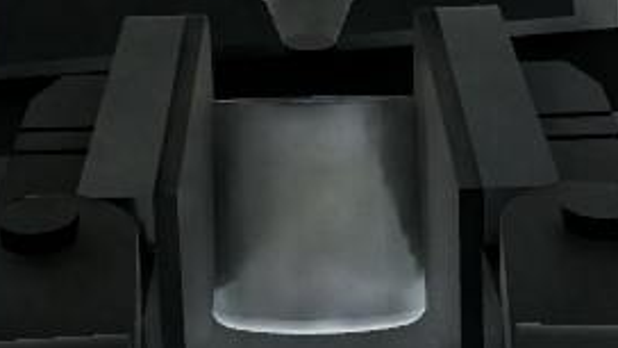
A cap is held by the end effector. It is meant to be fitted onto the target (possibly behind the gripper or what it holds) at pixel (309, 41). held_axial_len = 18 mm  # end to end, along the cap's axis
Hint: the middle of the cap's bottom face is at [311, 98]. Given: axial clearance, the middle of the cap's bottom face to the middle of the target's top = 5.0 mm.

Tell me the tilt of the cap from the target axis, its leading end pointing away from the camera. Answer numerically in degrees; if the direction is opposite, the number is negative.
-18
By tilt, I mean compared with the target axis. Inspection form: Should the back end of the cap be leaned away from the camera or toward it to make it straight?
The back end should be leaned 18° toward the camera.
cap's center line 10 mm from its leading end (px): [315, 218]
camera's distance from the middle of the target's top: 16.3 cm
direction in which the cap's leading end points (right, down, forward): [-0.03, -0.99, 0.10]
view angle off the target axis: 71 degrees
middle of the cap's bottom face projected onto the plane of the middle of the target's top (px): [311, 42]
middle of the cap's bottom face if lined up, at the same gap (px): [309, 98]
